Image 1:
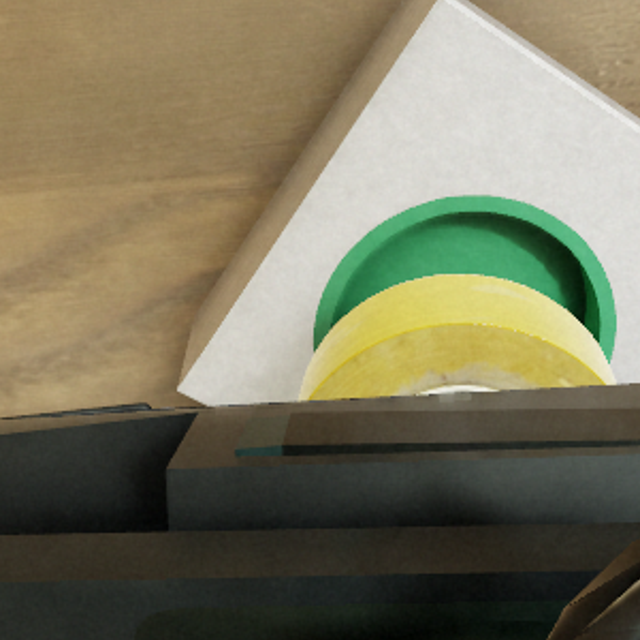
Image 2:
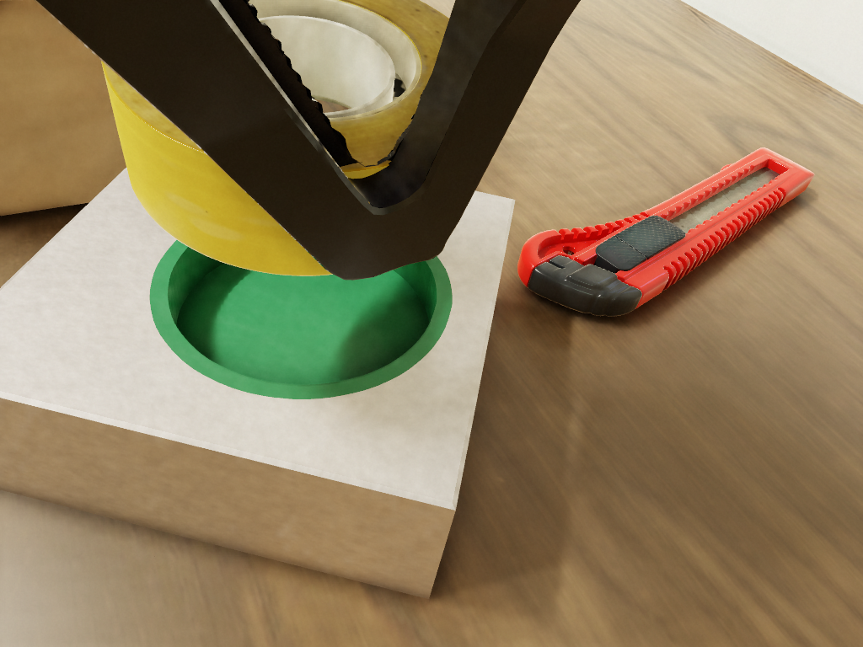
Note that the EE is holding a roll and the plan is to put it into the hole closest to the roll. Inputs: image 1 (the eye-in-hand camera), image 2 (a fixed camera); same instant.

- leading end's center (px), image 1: (458, 420)
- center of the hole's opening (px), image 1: (467, 338)
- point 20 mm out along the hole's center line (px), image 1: (483, 387)
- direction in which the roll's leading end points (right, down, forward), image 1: [-0.01, -0.31, 0.95]
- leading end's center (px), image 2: (302, 156)
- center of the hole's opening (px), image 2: (306, 282)
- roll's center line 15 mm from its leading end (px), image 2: (303, 75)
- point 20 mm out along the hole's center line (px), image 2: (306, 204)
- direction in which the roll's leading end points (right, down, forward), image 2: [-0.16, 0.62, 0.77]
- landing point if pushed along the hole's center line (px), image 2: (303, 305)
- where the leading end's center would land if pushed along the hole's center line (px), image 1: (435, 329)
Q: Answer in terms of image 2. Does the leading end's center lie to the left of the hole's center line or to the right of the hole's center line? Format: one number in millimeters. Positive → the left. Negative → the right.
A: 0.6
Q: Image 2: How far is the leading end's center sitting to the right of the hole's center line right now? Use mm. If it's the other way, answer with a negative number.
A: -0.6
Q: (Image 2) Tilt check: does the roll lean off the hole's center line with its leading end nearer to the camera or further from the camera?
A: further
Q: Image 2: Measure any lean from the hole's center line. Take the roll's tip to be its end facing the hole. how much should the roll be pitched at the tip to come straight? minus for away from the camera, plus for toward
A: +7°
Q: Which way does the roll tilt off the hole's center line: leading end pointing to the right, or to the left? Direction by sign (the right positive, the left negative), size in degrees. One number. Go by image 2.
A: -1
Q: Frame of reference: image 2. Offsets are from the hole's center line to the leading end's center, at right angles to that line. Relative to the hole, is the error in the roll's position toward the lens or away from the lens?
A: Toward the lens
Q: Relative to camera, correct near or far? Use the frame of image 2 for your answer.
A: Far
